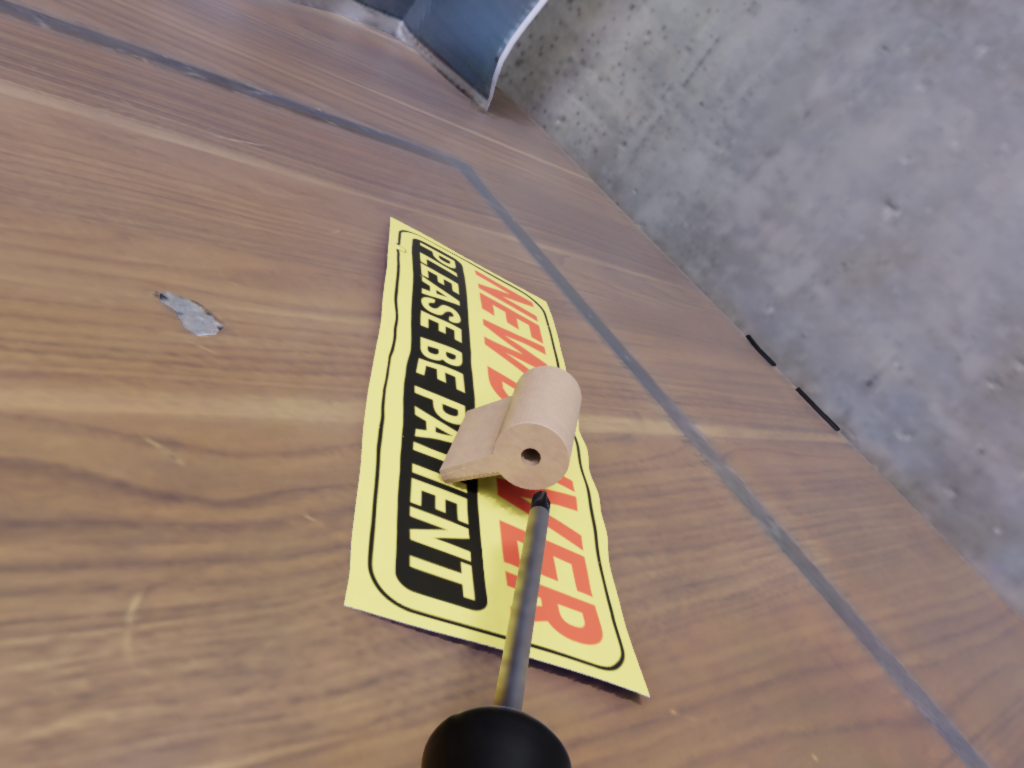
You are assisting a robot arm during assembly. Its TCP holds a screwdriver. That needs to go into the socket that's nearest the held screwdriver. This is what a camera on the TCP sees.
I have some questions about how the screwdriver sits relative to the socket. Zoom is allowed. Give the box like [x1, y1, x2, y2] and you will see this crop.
[500, 430, 610, 540]
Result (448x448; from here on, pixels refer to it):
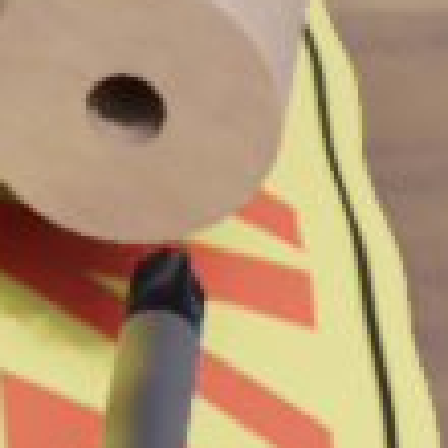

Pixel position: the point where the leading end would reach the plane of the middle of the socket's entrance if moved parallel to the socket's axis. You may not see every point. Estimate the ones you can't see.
(207, 113)

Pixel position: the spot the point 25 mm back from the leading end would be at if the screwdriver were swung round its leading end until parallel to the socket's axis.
(128, 445)

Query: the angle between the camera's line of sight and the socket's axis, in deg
31.1 degrees

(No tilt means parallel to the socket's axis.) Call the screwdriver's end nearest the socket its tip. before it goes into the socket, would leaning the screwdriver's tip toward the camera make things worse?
no

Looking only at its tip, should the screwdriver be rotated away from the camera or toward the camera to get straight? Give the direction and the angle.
Toward the camera, 4.4°

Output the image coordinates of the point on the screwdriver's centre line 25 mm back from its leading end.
(145, 425)

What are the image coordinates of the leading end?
(174, 251)

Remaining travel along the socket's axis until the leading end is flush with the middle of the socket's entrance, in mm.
21 mm

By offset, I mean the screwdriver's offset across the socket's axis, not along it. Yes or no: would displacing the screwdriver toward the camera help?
No

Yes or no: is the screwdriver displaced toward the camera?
Yes

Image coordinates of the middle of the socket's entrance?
(125, 110)

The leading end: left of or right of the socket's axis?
Right

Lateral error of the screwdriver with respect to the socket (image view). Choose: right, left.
Right

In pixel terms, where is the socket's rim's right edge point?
(165, 121)

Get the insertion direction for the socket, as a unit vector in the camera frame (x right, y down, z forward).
[0.16, -0.42, 0.89]

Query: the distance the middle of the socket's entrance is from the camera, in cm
27.7 cm

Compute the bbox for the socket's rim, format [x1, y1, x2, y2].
[85, 74, 165, 146]

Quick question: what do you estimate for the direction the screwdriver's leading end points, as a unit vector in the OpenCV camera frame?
[0.12, -0.36, 0.93]
